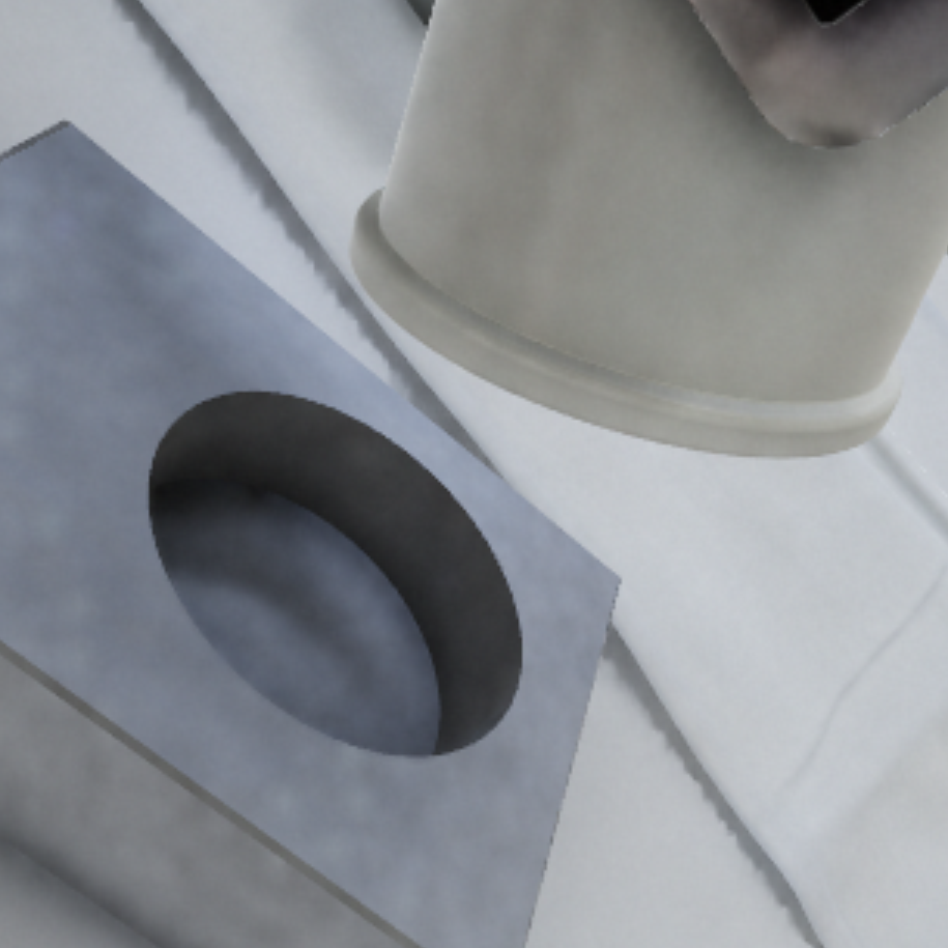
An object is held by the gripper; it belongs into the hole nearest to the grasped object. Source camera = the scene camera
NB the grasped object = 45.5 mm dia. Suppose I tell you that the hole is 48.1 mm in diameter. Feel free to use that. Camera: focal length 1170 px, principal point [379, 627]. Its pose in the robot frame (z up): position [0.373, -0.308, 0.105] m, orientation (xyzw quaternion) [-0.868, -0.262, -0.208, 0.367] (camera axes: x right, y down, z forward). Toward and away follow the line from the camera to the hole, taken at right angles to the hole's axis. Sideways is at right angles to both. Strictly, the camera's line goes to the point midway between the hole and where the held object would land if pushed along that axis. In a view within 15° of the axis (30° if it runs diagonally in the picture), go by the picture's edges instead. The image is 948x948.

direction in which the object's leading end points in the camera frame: [-0.22, 0.77, 0.59]
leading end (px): [617, 315]
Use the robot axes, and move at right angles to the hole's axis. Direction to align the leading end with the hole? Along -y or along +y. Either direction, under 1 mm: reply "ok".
+y
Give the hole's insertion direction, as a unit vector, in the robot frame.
[0.00, 0.00, -1.00]
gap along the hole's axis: 43.1 mm
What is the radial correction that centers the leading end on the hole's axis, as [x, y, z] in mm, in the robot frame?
[-1.0, 6.3, 0.0]
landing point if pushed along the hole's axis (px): [339, 600]
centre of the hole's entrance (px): [350, 561]
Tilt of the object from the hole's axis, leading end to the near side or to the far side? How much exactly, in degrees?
1° to the near side
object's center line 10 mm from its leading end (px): [662, 194]
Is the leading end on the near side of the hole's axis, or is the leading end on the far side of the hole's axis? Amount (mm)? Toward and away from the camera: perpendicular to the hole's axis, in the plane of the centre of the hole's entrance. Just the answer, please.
6.1 mm to the near side
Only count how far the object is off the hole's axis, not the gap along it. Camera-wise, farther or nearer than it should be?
Nearer
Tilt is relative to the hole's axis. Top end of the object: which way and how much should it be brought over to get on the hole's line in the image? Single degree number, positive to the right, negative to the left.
24°
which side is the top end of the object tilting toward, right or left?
left
